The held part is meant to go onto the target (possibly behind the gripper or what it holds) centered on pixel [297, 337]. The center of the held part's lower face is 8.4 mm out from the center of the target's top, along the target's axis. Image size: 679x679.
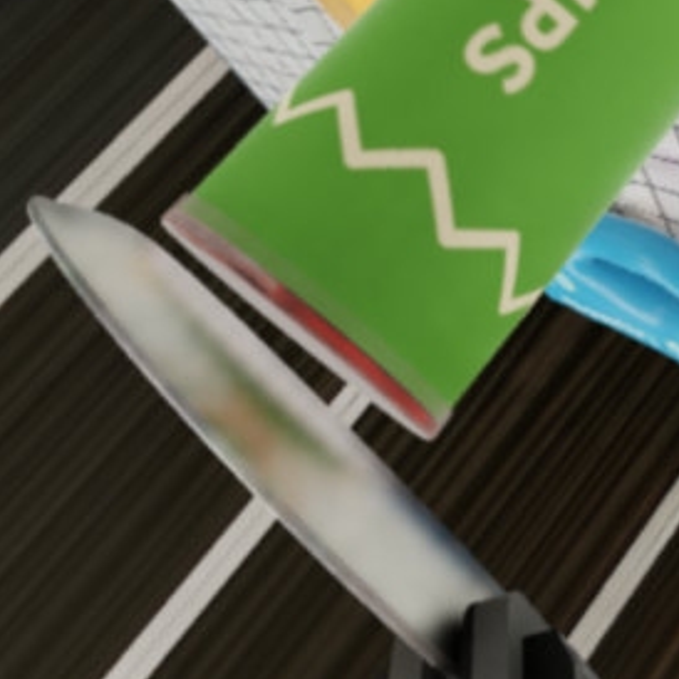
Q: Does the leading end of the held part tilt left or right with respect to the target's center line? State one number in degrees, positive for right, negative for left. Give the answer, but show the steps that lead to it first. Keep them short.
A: Leading end at (340, 425)
10 mm back along its center line: (304, 461)
If it were straight, that would be at (308, 464)
The difference has a component of 5.4 px left
At about 4.93 px/mm, that's 5.4 / 4.93 = 1.1 mm
Its rear end leans asin(1.1 / 10) = 6° that way, so its leading end points right
Final answer: +6
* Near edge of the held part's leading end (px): (348, 450)
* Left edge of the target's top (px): (160, 226)
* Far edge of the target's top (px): (300, 345)
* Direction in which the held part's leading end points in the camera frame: [0.69, -0.69, 0.21]
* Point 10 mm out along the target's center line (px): (264, 376)
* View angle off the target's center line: 88°
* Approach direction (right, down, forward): [0.61, -0.76, 0.21]
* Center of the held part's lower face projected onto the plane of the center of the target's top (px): (366, 393)
